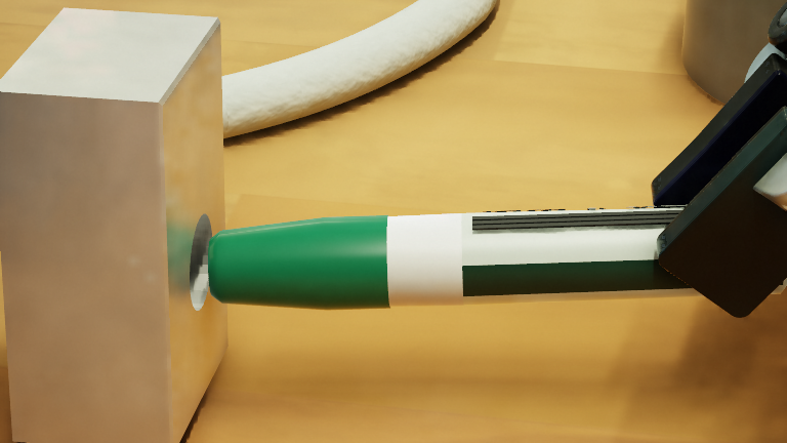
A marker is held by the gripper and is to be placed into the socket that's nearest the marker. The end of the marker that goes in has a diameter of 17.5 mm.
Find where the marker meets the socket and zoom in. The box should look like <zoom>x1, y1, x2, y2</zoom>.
<zoom>150, 53, 540, 443</zoom>
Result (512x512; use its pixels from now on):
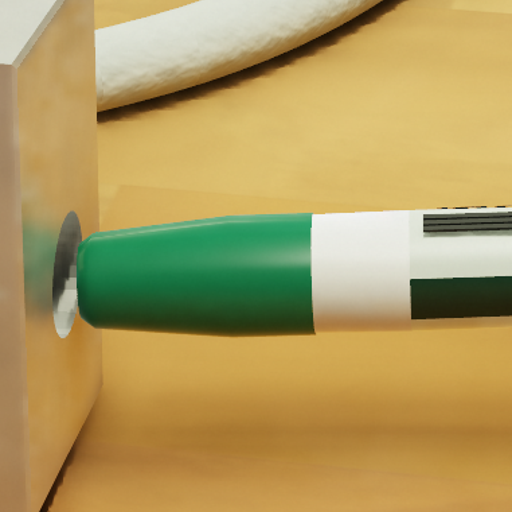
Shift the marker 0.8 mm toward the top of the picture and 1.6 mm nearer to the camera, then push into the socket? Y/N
No. Tilt the marker's back end 6 degrees toward the bottom of the picture and 6 degrees nearer to the camera, pivoting on its leading end. Then make that move, and slide it straight in.
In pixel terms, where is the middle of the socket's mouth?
(67, 274)
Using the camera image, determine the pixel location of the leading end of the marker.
(81, 280)
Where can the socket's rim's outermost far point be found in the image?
(81, 275)
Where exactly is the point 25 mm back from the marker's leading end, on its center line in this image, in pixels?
(252, 277)
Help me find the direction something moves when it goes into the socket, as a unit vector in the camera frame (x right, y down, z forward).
[-0.99, -0.07, 0.15]
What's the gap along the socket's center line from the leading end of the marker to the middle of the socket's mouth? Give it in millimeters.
1.7 mm
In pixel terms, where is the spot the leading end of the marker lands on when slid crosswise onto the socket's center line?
(79, 275)
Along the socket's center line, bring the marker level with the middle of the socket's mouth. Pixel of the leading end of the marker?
(69, 280)
